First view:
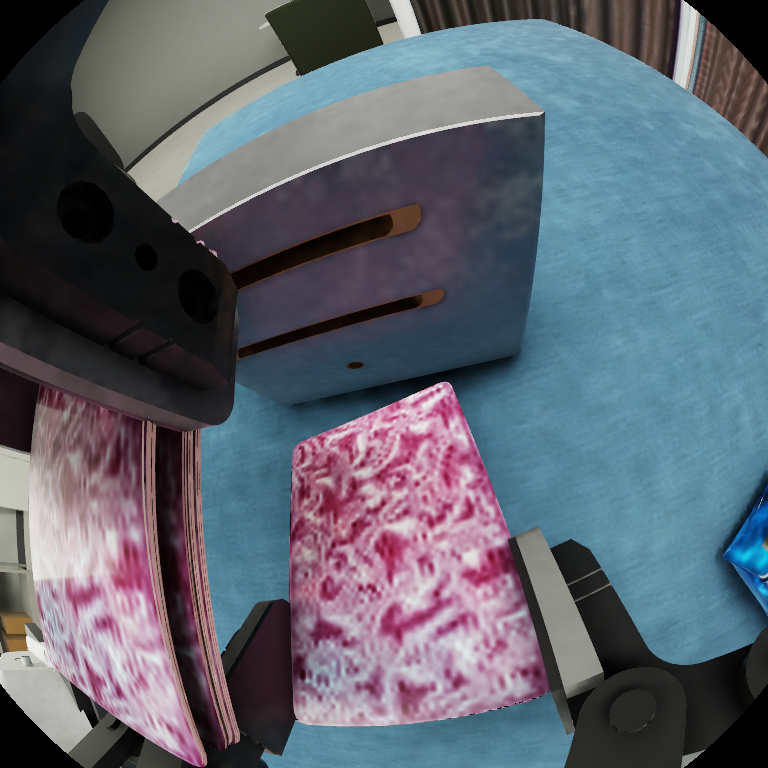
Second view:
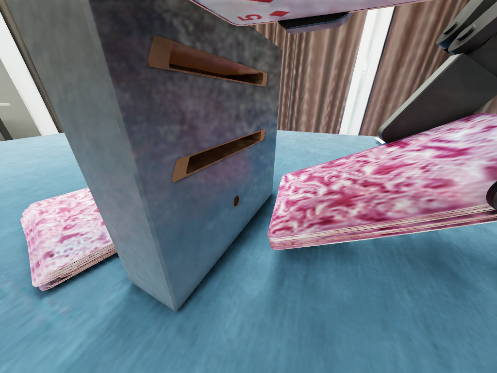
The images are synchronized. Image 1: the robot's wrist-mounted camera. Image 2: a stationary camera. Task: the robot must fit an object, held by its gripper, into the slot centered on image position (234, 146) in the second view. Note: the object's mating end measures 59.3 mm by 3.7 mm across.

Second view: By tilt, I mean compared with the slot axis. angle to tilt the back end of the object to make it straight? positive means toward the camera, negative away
-2°

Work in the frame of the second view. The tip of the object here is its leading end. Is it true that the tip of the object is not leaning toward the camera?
Yes

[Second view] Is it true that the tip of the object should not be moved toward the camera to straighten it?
No

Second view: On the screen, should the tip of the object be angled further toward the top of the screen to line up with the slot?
Yes

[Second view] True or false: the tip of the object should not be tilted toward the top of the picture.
False

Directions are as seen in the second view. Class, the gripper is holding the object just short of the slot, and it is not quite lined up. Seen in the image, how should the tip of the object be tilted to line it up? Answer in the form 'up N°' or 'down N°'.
up 28°

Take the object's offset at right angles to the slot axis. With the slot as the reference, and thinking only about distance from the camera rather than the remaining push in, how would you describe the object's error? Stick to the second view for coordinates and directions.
Further from the camera than the target

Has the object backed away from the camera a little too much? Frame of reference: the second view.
Yes

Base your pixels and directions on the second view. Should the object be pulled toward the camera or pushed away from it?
pulled

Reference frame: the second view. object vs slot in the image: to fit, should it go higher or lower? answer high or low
high
